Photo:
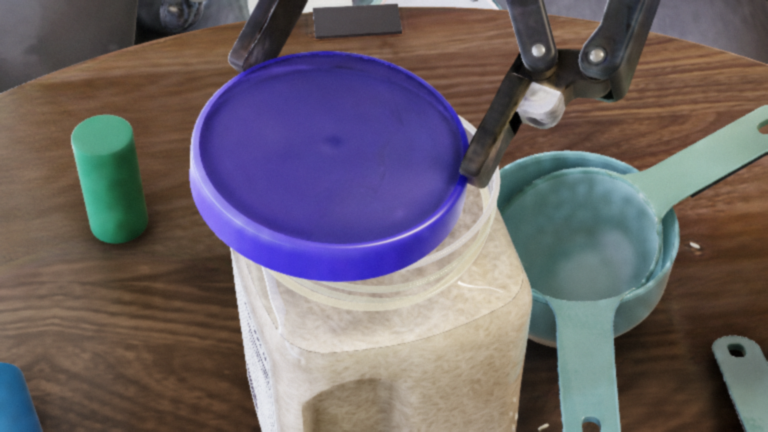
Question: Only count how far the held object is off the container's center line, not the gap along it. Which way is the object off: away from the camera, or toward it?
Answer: toward

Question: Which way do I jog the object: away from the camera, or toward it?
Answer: away

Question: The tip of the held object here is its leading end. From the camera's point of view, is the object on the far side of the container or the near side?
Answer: The near side

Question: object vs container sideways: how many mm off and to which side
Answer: 15.8 mm, left

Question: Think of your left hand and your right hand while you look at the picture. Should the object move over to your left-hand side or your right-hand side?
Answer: It should move over to the right-hand side.

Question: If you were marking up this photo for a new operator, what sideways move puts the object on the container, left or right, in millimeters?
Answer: Right, 15.8 mm

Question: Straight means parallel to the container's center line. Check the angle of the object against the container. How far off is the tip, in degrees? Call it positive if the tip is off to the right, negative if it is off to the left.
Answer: -4.7°

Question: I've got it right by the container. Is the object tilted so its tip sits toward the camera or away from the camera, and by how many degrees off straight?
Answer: Tip away from the camera, 2.5°

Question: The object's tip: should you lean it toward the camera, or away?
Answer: toward
